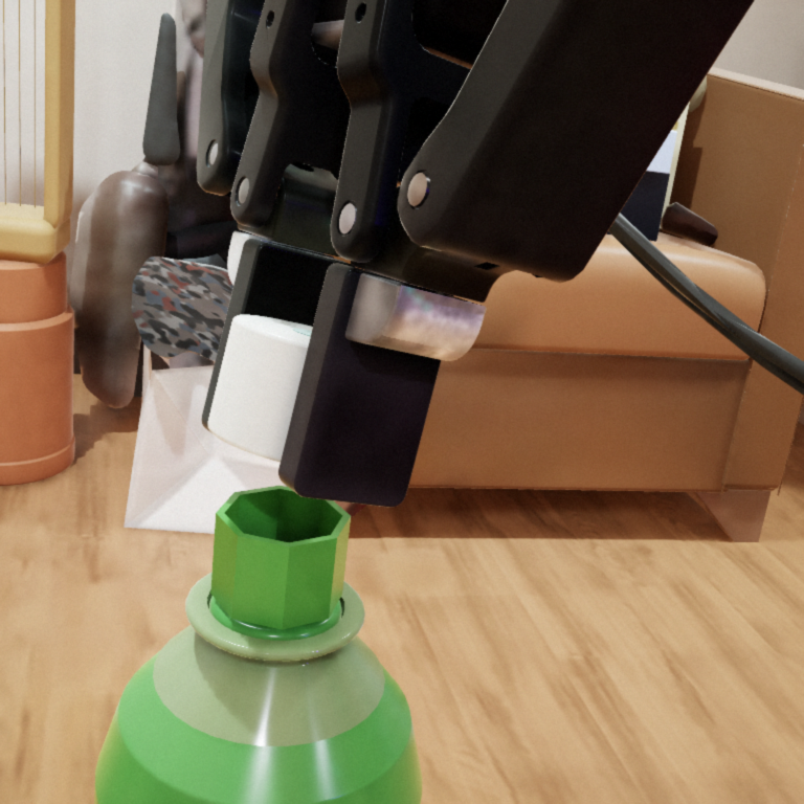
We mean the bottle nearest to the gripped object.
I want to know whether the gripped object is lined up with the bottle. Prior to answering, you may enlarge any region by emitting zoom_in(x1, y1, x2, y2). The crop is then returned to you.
zoom_in(180, 330, 440, 590)
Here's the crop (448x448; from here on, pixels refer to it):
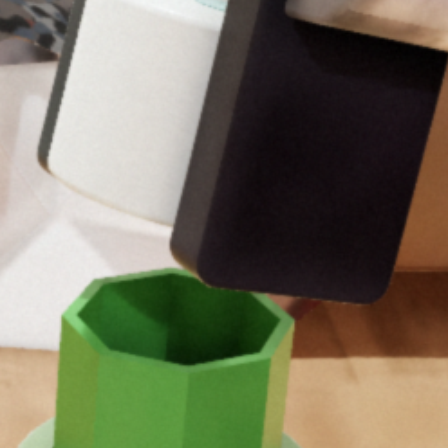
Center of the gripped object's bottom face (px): (188, 200)
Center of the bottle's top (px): (179, 317)
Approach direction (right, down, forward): [-0.11, 0.93, 0.35]
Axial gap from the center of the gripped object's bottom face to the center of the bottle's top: 0.0138 m
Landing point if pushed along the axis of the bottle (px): (178, 319)

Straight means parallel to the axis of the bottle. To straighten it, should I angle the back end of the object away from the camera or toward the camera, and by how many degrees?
Toward the camera, 11 degrees

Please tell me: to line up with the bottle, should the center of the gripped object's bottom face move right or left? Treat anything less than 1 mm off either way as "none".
none

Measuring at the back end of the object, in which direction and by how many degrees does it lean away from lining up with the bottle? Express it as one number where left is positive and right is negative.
-9°
